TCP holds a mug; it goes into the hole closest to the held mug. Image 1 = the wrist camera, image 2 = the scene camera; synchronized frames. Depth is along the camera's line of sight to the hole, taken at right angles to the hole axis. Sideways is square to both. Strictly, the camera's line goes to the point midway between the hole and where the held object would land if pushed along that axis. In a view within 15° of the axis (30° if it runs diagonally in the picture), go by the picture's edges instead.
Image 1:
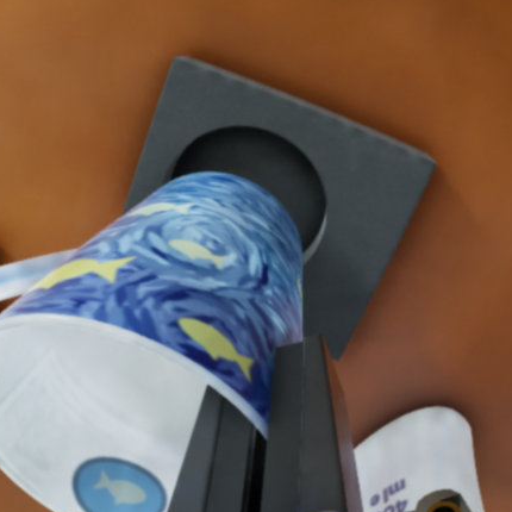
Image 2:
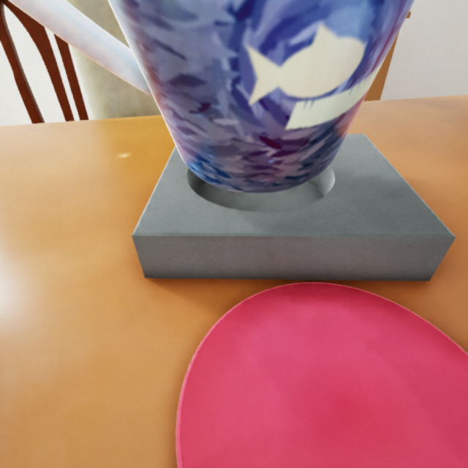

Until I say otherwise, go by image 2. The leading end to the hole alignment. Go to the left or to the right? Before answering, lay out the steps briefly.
Leading end at (257,140), hole at (259,170)
Gap along the axis ≈ 18.7 mm
Pushed straight in, it lands at (255,180)
Its miss has a component of 3.2 px to the left
Scale that way ≈ 2.12 px/mm
Offset = 3.2 / 2.12 = 1.5 mm
Answer: right

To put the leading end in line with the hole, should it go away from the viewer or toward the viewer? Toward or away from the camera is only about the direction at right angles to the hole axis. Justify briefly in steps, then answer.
Image 2: leading end at (257,140), hole at (259,170)
Image 1: leading end at (221,243), hole at (241,210)
Let g be the gap along the axis, d the offset away from image 2's camera, and s the offset to the right in image 2
s ≈ -1.5 mm
In image 2 it looks 12.1 mm out along the axis: 0.89 g + 0.45 d = 12.1
In image 1 it looks 15.4 mm out along the axis: 0.3 g - 0.95 d - 0.04 s = 15.4
Solving: g = 18.8 mm, d = -10.2 mm
Answer: away

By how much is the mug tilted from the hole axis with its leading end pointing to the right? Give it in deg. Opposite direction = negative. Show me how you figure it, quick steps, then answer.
Leading end at (257,140)
30 mm back along its center line: (258,64)
If it were straight, that would be at (259,57)
The difference has a component of 1.2 px to the left
At about 2.91 px/mm, that's 1.2 / 2.91 = 0.4 mm
Its rear end leans asin(0.4 / 30) = 1° that way, so its leading end points to the right
Answer: +1

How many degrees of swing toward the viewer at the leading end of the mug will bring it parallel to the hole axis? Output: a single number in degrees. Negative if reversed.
+14
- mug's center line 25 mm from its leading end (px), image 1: (202,280)
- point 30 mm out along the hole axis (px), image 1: (230,232)
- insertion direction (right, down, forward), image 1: [0.12, -0.38, 0.92]
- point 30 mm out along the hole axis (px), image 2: (262,105)
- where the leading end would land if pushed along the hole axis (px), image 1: (228,229)
